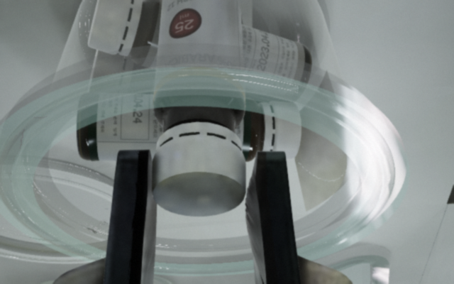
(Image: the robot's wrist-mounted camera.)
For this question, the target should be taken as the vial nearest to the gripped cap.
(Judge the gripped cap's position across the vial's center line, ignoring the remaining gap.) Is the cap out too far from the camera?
No
